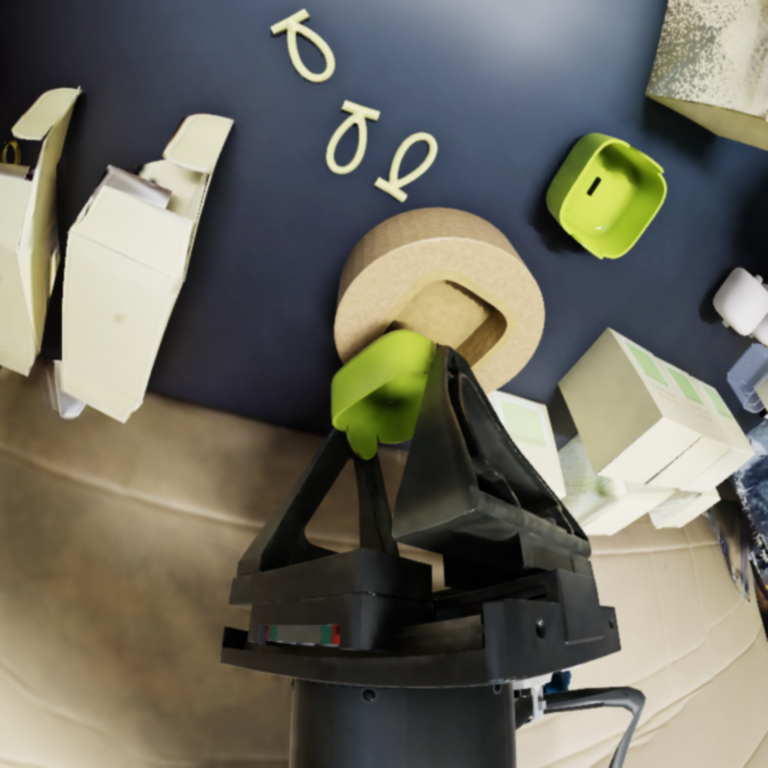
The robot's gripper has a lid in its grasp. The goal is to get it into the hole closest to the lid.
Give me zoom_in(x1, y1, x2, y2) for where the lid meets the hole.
zoom_in(240, 150, 640, 550)
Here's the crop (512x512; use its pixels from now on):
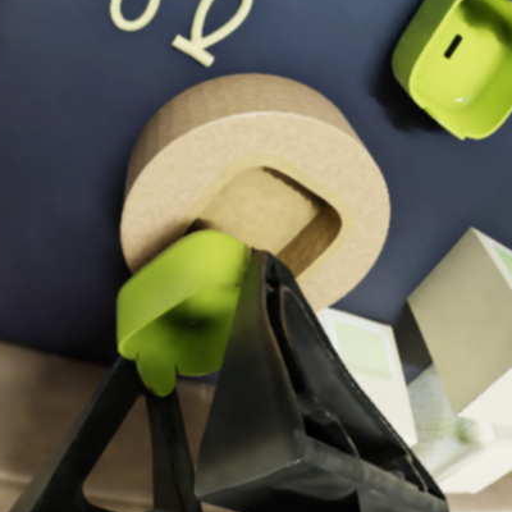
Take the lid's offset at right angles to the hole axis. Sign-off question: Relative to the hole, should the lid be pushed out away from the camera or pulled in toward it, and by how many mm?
In toward the camera, 1.8 mm
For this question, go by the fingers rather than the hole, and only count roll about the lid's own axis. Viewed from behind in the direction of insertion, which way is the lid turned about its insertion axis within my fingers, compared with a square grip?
Clockwise
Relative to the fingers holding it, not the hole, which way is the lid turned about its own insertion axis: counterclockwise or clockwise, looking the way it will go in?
Clockwise
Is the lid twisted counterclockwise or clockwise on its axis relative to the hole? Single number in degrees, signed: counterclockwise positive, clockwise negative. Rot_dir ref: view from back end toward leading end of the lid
-11
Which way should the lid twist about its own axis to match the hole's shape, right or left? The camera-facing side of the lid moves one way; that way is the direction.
Left
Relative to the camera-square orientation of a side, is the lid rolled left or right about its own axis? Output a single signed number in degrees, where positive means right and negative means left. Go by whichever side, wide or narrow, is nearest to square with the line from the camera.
-36
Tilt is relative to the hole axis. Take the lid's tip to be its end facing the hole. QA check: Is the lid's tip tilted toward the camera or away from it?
The tip is tilted 12° toward the camera.
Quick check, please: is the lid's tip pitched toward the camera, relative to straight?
Yes
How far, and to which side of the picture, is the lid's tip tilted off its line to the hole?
5° to the left
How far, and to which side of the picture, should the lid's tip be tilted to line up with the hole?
5° to the right
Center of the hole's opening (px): (259, 239)
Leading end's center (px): (196, 276)
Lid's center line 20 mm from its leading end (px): (208, 332)
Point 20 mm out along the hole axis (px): (269, 282)
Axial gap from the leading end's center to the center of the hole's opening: 11.4 mm
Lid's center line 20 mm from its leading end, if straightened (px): (199, 324)
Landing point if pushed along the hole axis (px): (195, 253)
